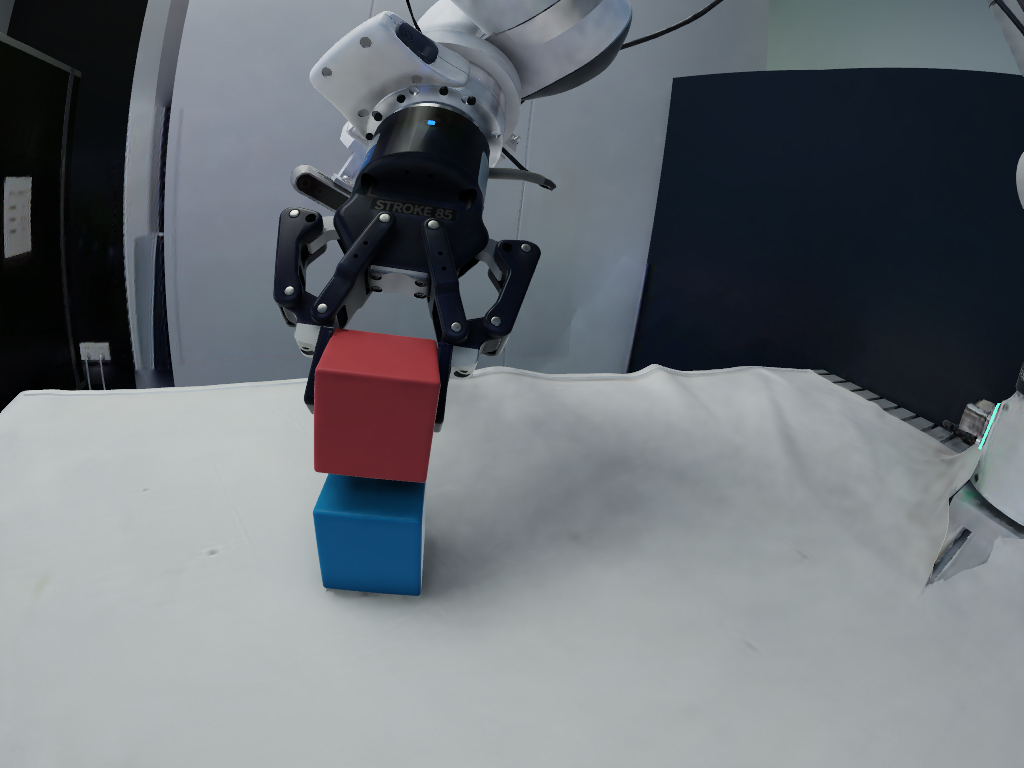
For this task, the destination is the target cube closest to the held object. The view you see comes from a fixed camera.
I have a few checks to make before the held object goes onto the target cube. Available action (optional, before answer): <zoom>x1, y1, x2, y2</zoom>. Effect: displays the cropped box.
<zoom>280, 300, 600, 620</zoom>
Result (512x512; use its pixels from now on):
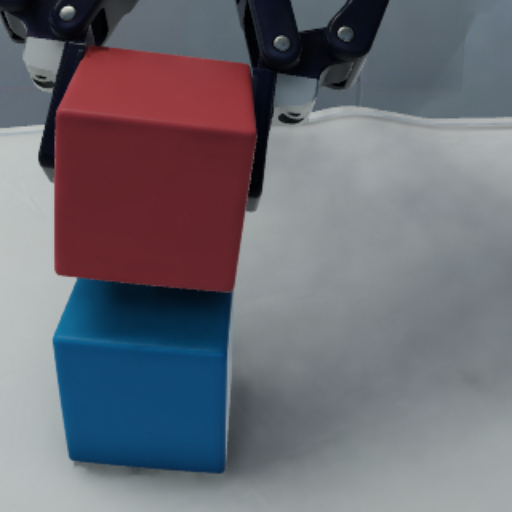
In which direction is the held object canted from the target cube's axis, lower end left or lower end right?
left
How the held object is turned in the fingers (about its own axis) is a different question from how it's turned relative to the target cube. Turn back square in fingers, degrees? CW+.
+5°
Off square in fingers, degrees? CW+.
-5°
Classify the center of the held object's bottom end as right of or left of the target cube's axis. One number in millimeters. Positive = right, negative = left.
0
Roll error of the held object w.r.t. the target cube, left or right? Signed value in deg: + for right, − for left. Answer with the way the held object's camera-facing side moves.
5
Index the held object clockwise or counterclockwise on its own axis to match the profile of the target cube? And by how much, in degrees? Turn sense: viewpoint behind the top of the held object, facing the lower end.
5° clockwise
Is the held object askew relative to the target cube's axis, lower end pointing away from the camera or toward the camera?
away
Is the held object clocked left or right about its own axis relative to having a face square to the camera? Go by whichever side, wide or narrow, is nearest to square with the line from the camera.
left
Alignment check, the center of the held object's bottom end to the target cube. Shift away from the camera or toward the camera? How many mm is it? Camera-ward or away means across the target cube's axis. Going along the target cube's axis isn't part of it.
5 mm toward
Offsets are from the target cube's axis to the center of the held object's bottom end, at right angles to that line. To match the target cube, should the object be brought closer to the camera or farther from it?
Closer
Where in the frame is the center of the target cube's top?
(149, 296)
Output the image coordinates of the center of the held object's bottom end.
(149, 238)
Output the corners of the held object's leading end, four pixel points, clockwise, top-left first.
(79, 188), (230, 204), (233, 295), (53, 277)
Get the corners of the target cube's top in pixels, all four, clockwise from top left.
(88, 249), (235, 261), (226, 352), (50, 337)
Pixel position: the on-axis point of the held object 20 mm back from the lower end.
(153, 179)
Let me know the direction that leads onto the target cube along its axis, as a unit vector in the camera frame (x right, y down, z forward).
[-0.12, 0.93, 0.34]
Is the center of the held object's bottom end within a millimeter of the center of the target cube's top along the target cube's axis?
no
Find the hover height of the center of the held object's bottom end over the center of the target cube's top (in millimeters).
17
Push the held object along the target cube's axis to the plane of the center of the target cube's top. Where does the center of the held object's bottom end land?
(150, 287)
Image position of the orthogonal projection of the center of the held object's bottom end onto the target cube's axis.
(148, 247)
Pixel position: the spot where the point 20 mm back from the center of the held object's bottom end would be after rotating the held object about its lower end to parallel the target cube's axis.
(149, 176)
